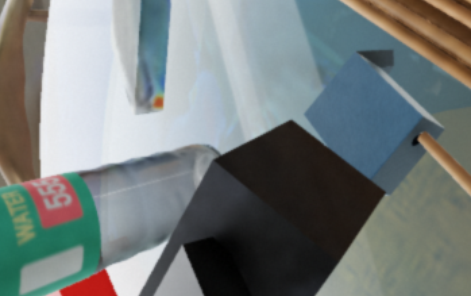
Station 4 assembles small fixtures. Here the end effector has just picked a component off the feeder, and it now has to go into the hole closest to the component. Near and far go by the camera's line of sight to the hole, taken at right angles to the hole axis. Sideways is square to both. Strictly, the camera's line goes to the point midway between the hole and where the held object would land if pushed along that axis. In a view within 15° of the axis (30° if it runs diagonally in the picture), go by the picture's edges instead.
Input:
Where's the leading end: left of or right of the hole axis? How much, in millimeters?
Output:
Right, 2.6 mm
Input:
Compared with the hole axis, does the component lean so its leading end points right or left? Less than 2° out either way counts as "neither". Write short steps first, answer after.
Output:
Leading end at (421, 135)
20 mm back along its center line: (453, 168)
If it were straight, that would be at (452, 166)
The difference has a component of 0.0 px left
At about 2.51 px/mm, that's 0.0 / 2.51 = 0.0 mm
Its rear end leans asin(0.0 / 20) = 0° that way
Answer: neither
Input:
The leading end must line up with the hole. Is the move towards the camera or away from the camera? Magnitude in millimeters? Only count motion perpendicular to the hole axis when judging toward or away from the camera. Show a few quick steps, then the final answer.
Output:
Leading end at (421, 135), hole at (417, 139)
Gap along the axis ≈ 1.9 mm
Pushed straight in, it lands at (418, 132)
Its miss has a component of 4.8 px towards the camera
Scale that way ≈ 1.12 px/mm
Offset = 4.8 / 1.12 = 4.3 mm
Answer: Away, 4.3 mm
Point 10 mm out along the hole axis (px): (432, 155)
